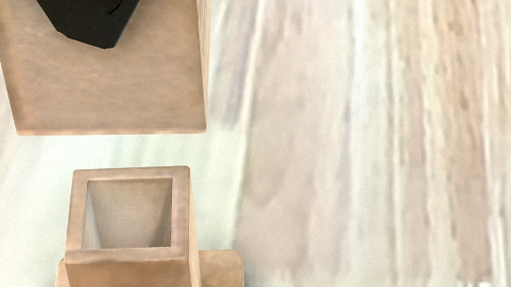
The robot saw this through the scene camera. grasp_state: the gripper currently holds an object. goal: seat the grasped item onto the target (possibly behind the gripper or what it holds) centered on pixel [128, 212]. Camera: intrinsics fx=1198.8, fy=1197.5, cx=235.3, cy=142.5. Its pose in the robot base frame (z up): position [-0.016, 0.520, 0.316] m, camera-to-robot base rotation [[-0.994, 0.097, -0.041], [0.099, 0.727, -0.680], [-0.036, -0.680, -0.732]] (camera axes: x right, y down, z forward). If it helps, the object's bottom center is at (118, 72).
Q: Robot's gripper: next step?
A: Shift the object 2.8 mm left and 15.7 mm closer to the camera. Then guide it straight on.

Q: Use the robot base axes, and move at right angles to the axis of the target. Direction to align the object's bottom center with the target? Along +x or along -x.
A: +x

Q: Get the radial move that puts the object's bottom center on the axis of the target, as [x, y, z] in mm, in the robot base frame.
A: [1.6, 15.9, 0.0]

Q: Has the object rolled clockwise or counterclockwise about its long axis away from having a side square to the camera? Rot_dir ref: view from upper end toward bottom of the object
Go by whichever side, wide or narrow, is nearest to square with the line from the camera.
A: clockwise

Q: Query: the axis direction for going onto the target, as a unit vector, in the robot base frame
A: [0.00, 0.00, -1.00]

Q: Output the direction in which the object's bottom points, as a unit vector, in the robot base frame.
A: [0.01, 0.01, -1.00]
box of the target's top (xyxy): [61, 163, 191, 264]
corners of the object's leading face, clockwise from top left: (39, 16), (211, 13), (206, 134), (15, 137)
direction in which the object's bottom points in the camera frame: [0.03, 0.69, 0.73]
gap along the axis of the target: 33.6 mm
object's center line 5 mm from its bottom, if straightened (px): (116, 57)
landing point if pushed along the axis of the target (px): (132, 165)
